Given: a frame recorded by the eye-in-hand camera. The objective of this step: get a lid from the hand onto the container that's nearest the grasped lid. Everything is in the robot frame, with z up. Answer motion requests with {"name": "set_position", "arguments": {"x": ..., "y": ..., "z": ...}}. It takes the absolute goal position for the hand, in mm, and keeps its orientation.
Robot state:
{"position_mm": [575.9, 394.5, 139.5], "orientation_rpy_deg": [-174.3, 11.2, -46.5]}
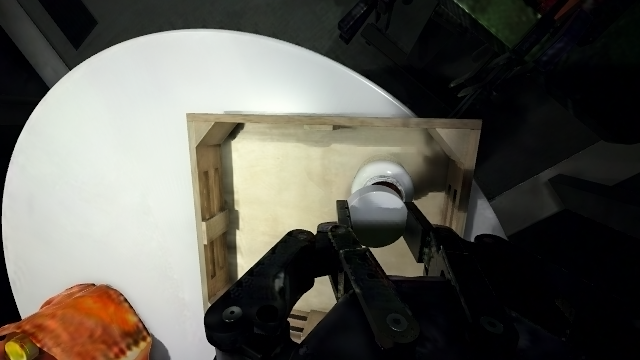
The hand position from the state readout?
[575.9, 394.5, 139.5]
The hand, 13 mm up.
{"name": "set_position", "arguments": {"x": 575.9, "y": 394.5, "z": 152.5}}
